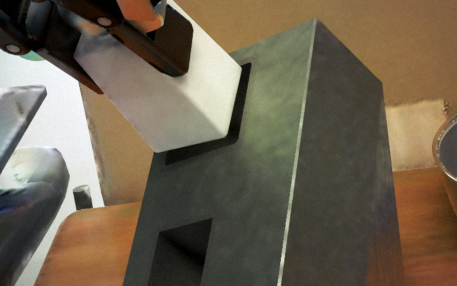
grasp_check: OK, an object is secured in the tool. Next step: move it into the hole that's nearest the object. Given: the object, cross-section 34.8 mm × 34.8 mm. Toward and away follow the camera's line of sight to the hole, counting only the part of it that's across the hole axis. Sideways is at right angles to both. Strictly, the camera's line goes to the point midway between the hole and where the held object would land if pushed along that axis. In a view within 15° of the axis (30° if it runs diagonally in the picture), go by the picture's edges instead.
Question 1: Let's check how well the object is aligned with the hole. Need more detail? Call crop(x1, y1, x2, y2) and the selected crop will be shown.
crop(70, 20, 280, 230)
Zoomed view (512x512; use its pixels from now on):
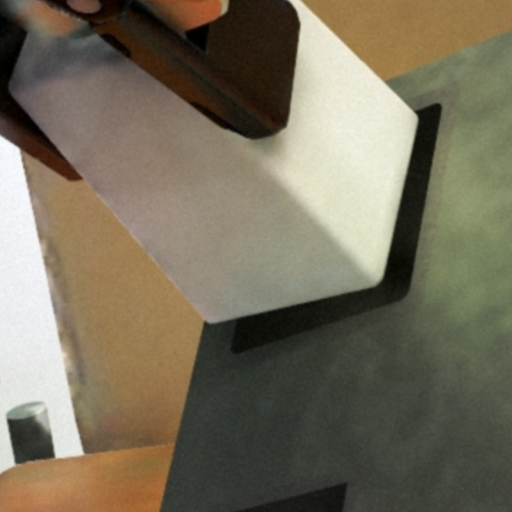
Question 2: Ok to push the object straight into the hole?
No. Tilt the object's tail end 7 degrees toward the bottom of the picture and 3 degrees further from the camera, pivoting on its leading end. Move the object 1.3 mm nearer to the camera. Then slide it straight in.
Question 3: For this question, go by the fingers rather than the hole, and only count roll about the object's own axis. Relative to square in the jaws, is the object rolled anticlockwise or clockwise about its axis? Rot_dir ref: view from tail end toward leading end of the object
anticlockwise
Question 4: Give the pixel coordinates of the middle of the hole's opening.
[335, 228]
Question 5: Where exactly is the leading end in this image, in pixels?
[314, 221]
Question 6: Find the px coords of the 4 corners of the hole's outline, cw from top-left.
[271, 167], [443, 100], [408, 298], [228, 356]
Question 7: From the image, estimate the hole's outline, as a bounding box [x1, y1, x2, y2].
[228, 100, 443, 356]
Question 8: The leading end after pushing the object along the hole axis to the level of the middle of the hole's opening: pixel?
[327, 231]
